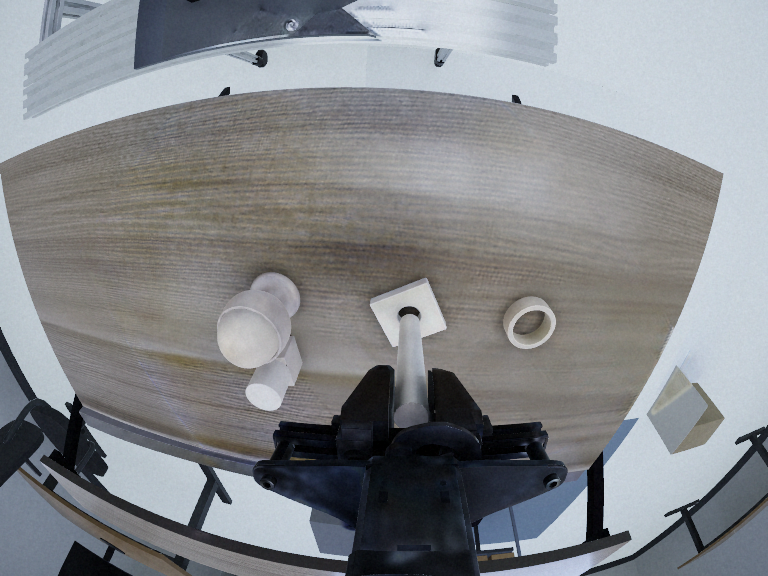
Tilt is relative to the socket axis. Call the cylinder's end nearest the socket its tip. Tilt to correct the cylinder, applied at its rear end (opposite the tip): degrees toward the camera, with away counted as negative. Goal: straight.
-14°
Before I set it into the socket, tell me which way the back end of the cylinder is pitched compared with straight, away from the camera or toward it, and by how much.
Toward the camera by 14°
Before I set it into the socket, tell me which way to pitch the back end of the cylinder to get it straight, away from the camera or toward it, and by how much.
Away from the camera by 14°
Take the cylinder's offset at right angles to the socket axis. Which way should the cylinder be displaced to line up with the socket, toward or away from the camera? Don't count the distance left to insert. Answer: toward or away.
toward
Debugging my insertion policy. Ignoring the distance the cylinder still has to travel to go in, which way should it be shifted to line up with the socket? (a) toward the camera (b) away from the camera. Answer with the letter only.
a
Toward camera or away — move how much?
2.9 mm toward the camera.
